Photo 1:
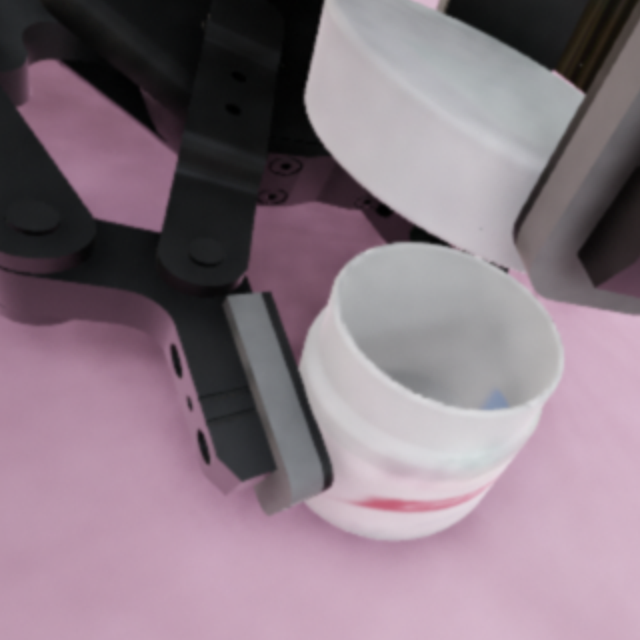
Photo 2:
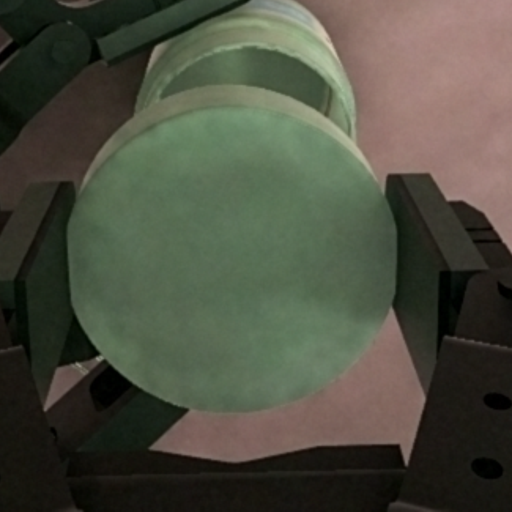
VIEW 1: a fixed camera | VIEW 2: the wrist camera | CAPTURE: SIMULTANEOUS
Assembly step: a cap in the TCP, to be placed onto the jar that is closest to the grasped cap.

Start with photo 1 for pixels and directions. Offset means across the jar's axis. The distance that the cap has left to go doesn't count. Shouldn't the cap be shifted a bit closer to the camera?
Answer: Yes

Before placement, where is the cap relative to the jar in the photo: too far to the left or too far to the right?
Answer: It's too far to the left.

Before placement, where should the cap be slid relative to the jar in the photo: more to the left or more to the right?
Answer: It should be slid more to the right.

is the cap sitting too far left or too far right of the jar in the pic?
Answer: too far left
